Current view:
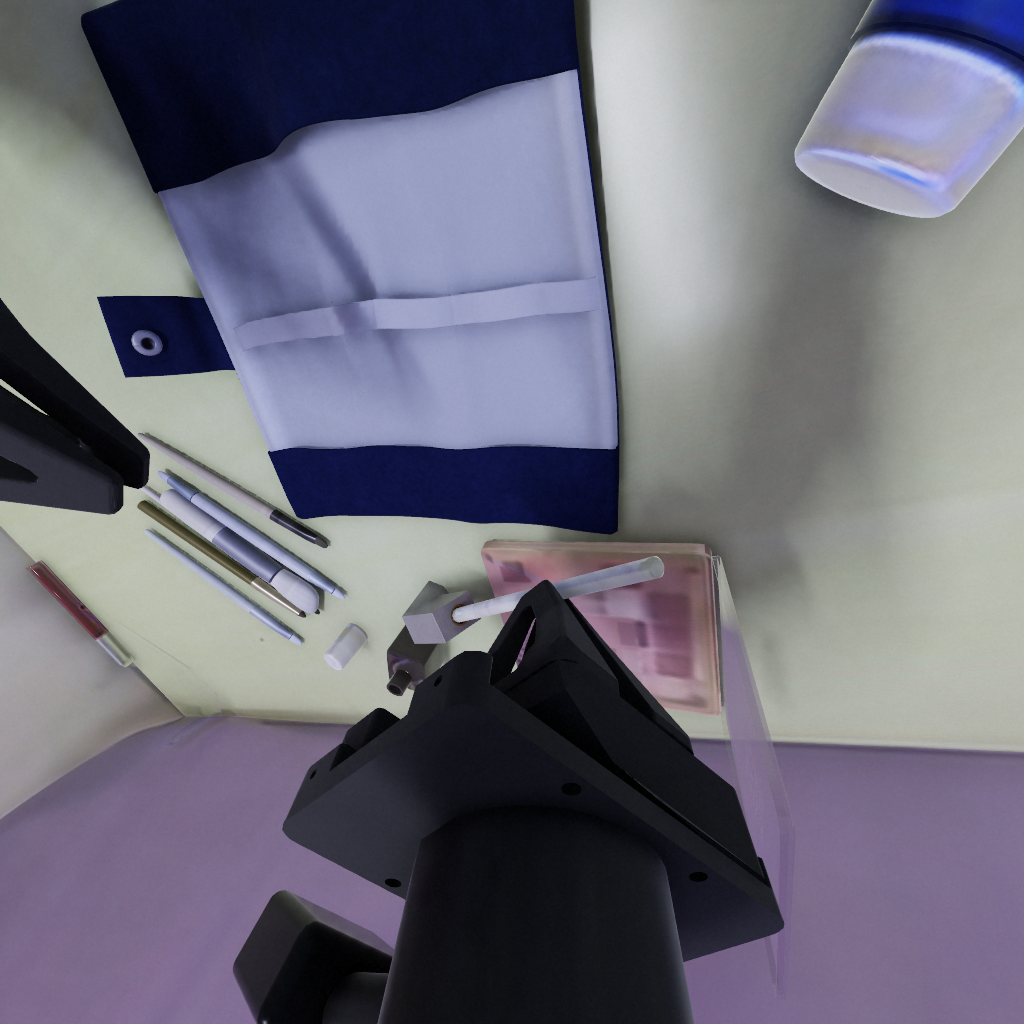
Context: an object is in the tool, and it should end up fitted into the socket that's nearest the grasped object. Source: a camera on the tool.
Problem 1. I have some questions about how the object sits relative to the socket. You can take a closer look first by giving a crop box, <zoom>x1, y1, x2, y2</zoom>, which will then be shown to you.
<zoom>410, 550, 510, 650</zoom>
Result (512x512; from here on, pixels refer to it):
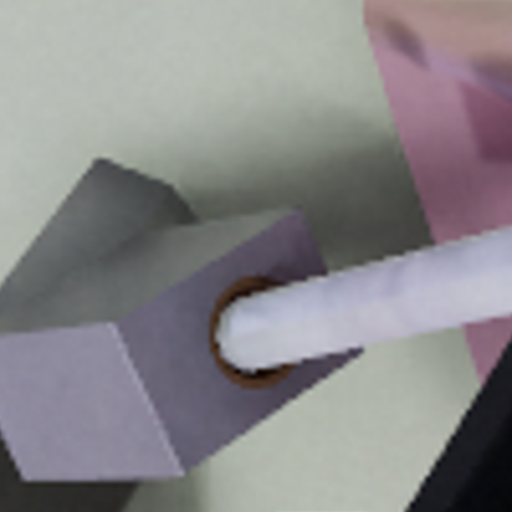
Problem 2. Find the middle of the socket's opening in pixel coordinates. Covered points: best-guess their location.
(257, 331)
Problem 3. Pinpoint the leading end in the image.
(244, 334)
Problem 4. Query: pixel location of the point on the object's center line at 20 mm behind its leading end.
(348, 309)
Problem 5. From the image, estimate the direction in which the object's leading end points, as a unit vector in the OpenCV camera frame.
[-0.58, 0.28, 0.77]
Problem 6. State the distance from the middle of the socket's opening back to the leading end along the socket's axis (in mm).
0.4 mm
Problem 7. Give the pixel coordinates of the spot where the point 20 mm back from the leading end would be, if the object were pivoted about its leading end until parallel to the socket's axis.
(354, 323)
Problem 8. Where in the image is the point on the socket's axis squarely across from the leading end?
(259, 331)
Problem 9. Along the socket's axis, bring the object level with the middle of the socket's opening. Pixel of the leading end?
(242, 335)
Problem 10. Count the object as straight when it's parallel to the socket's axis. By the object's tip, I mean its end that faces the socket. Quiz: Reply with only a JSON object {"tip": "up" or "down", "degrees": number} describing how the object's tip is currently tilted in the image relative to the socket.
{"tip": "down", "degrees": 4}
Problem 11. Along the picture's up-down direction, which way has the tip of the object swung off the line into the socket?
Downward
